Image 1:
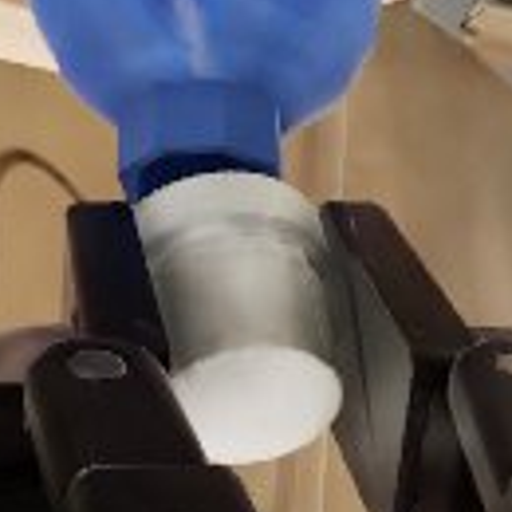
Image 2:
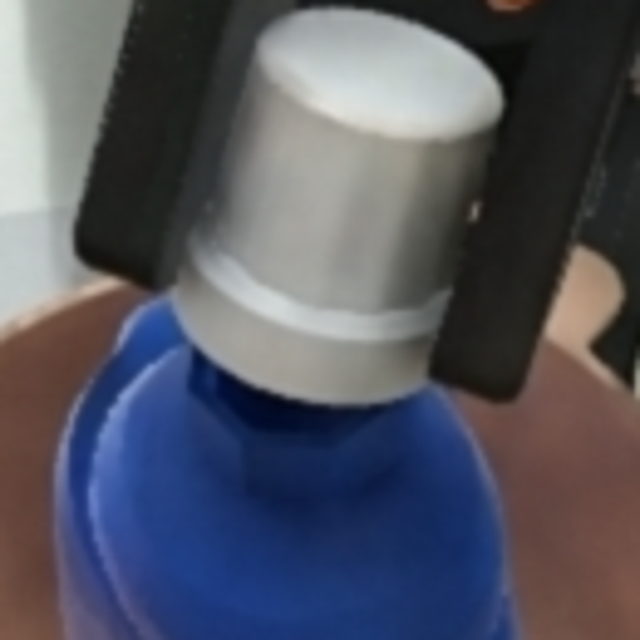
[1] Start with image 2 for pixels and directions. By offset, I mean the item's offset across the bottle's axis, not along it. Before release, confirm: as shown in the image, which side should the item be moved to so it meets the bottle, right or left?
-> Left
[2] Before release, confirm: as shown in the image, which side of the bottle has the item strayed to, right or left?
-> Right
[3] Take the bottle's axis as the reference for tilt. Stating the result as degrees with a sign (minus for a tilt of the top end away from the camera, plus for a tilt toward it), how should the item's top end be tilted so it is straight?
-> +16°
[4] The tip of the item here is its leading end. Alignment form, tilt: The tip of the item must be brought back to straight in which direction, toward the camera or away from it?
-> The tip must be brought back 16° away from the camera.
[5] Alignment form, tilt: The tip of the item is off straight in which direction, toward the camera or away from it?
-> The tip is off straight by 16° toward the camera.
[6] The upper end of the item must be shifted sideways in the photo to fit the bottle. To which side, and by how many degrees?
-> Left, 13°
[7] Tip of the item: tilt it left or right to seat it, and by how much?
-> Right by 13°
